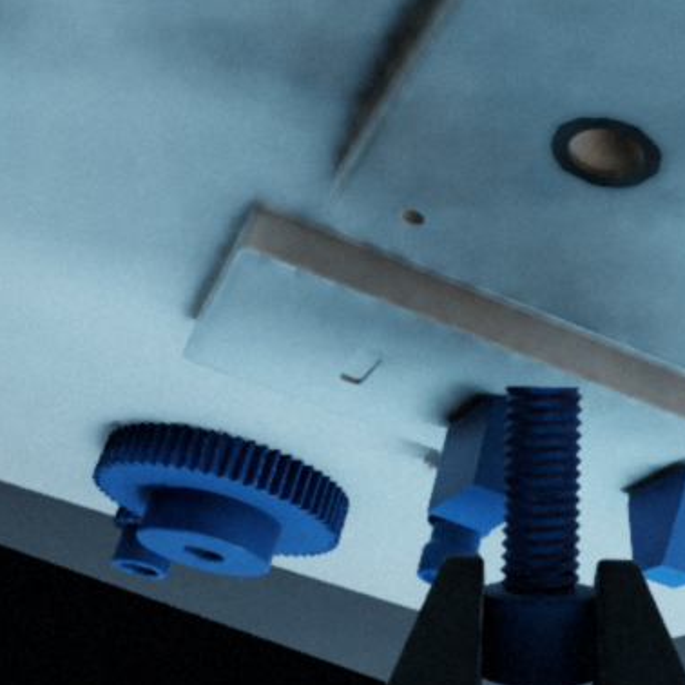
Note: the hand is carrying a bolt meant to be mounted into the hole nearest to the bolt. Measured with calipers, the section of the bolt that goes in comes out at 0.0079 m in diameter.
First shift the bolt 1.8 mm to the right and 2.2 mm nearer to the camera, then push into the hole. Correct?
Not yet. Tilt the bolt's rear end 10° to the left and 25° nearer to the camera, pivoting on its leading end. Then make that move, and slide it straight in.
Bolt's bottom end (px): (543, 387)
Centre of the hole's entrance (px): (605, 153)
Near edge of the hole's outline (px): (610, 130)
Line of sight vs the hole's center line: 53°
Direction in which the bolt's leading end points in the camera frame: [0.02, -0.99, 0.15]
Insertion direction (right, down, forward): [0.18, -0.81, 0.55]
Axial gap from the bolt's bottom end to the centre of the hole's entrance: 29.2 mm
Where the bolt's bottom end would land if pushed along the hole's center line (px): (588, 162)
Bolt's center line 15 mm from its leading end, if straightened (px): (515, 529)
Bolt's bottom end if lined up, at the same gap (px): (563, 381)
